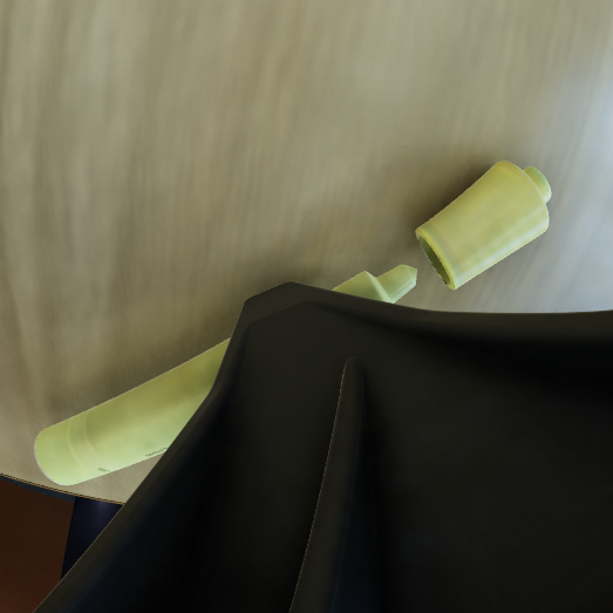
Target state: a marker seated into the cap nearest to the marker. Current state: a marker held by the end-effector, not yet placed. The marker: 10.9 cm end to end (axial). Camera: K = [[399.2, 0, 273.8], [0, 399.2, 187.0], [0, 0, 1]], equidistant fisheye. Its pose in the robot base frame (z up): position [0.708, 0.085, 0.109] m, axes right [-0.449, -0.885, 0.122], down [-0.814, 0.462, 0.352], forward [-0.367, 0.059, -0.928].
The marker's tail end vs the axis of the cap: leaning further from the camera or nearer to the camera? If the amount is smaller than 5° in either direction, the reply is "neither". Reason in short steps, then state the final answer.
Leading end at x=416, y=268
50 mm back along its center line: x=217, y=388
If it were straight, that would be at x=216, y=383
The difference has a component of 1.4 px nearer to the camera
At about 2.02 px/mm, that's 1.4 / 2.02 = 0.7 mm
Its tail end leans asin(0.7 / 50) = 1° that way, so its leading end points further from the camera
Answer: neither

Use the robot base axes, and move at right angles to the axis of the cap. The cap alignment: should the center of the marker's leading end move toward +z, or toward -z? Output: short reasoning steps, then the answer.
Move toward the bottom of the picture ≈ 0.5 mm, along [-0.74, -0.07, 0.67]
Move further from the camera ≈ 3.6 mm, along [-0.67, -0.07, -0.74]
z: 0.5 × 0.67 + 3.6 × -0.74 = -2.3 mm
Answer: -z

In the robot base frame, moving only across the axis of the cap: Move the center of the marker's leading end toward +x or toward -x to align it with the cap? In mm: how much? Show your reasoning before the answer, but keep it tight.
Move toward the bottom of the picture ≈ 0.5 mm, along [-0.74, -0.07, 0.67]
Move further from the camera ≈ 3.6 mm, along [-0.67, -0.07, -0.74]
x: 0.5 × -0.74 + 3.6 × -0.67 = -2.8 mm
Answer: -x, 2.8 mm

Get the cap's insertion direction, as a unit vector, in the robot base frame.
[0.10, -0.99, 0.00]

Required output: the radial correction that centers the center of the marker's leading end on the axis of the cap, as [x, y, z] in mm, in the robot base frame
[-2.8, -0.3, -2.3]

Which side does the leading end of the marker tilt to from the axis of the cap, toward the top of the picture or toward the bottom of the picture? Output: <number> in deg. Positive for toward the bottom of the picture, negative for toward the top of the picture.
-1
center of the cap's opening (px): x=434, y=260
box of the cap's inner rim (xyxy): [418, 235, 450, 284]
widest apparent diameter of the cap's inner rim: 59 px
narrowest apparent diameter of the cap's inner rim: 8 px
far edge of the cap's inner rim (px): x=431, y=262
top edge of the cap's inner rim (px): x=418, y=235
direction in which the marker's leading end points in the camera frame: [0.83, -0.56, -0.08]
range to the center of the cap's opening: 8.7 cm
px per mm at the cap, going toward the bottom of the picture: 4.6
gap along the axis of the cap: 4.5 mm
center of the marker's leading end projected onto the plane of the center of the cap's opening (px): x=435, y=256
